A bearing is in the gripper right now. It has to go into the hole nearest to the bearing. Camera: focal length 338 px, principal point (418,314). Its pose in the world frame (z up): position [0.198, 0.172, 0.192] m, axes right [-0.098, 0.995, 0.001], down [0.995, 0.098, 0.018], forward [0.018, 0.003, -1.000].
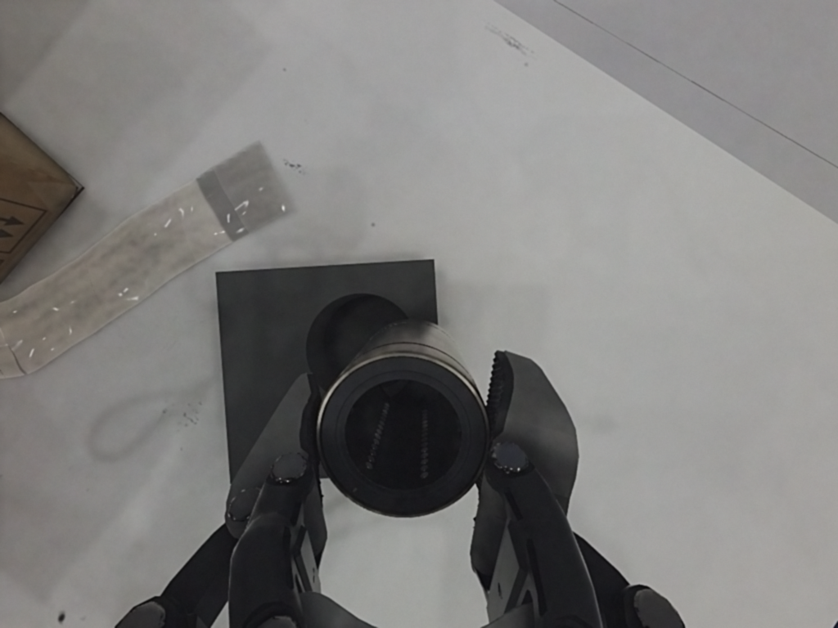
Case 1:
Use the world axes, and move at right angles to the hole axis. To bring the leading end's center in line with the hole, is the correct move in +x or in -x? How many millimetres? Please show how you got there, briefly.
Move right ≈ -25.5 mm, along [-0.10, 1.00, 0.00]
Move down in the image ≈ -9.9 mm, along [1.00, 0.10, 0.00]
x: -25.5 × -0.1 + -9.9 × 1.0 = -7.4 mm
Final answer: -x, 7.4 mm
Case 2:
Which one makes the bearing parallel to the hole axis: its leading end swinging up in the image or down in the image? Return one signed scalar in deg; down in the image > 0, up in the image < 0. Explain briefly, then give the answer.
Leading end at (412,370)
50 mm back along its center line: (406,410)
If it were straight, that would be at (409,396)
The difference has a component of 14.2 px down in the image
At about 2.85 px/mm, that's 14.2 / 2.85 = 5.0 mm
Its back end leans asin(5.0 / 50) = 6° that way, so its leading end points up in the image
Final answer: +6
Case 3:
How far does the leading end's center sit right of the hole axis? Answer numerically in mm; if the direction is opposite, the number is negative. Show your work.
Leading end at (412,370), hole at (362,349)
Gap along the axis ≈ 3.5 mm
Pushed straight in, it lands at (412,368)
Its miss has a component of 50.4 px right
Scale that way ≈ 1.97 px/mm
Offset = 50.4 / 1.97 = 25.6 mm
Final answer: +25.6
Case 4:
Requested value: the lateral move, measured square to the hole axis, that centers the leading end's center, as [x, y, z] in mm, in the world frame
[-7.4, -26.4, 0.0]
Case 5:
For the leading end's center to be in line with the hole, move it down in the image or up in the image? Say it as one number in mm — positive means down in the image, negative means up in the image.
-9.9
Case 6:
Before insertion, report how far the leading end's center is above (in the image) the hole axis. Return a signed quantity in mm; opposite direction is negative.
-9.9
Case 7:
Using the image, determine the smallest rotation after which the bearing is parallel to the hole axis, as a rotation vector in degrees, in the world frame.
[-1, -6, 0]
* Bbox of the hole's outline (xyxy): [305, 293, 418, 405]
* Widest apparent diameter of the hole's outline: 112 px
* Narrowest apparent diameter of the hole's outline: 111 px
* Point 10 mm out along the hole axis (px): (358,351)
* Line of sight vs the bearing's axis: 16 degrees
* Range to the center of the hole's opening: 17.4 cm
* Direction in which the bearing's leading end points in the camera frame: [0.02, -0.12, 0.99]
